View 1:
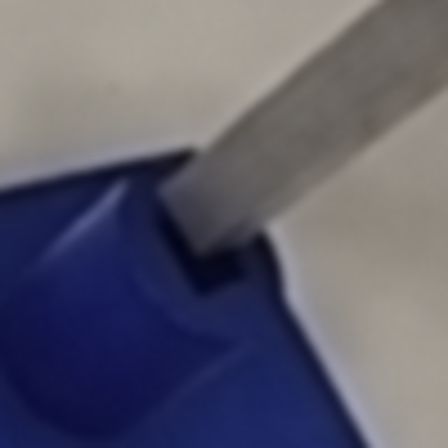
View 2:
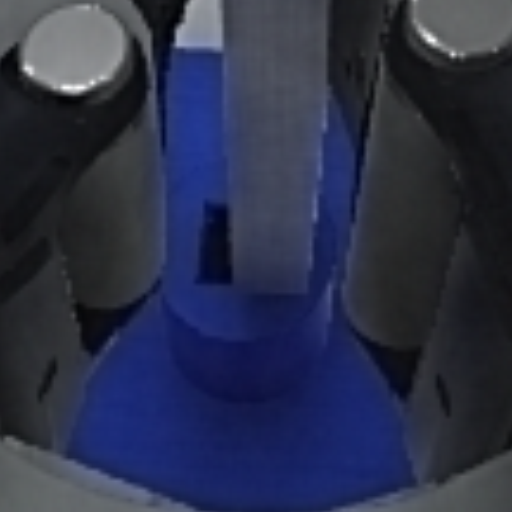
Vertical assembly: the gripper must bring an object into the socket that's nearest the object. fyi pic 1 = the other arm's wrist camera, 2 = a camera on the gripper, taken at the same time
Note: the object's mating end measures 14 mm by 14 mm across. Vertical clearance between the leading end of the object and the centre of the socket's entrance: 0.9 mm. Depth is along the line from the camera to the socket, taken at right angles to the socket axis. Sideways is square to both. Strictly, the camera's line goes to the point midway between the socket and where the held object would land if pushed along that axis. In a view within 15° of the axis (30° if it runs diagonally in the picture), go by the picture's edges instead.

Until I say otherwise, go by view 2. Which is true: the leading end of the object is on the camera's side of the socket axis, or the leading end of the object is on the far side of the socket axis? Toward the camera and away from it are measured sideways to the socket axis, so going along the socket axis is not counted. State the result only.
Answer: camera's side
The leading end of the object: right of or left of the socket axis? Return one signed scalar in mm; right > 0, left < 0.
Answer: 5
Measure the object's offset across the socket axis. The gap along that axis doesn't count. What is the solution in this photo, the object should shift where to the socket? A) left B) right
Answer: A
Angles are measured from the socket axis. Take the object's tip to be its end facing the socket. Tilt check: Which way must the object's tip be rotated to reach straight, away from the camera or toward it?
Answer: The tip must be rotated 2° toward the camera.
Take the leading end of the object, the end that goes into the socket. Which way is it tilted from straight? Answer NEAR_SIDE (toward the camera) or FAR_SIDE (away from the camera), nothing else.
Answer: FAR_SIDE
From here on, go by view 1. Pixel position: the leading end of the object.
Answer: (200, 217)
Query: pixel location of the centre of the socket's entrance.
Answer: (205, 249)
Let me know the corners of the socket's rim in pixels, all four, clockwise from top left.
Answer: (154, 220), (211, 206), (254, 279), (198, 296)
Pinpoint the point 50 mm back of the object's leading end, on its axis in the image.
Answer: (403, 53)
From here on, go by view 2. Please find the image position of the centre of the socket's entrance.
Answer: (242, 244)
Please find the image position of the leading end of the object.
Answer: (271, 256)
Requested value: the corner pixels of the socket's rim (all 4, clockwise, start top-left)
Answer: (207, 204), (284, 208), (279, 286), (199, 282)
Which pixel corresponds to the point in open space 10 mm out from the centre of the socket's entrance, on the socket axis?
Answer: (241, 224)
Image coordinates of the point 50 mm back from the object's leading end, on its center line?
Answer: (274, 147)
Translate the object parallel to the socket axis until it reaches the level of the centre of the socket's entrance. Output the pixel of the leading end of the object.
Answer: (271, 258)
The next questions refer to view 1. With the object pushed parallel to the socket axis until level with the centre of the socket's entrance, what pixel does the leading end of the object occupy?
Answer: (197, 219)
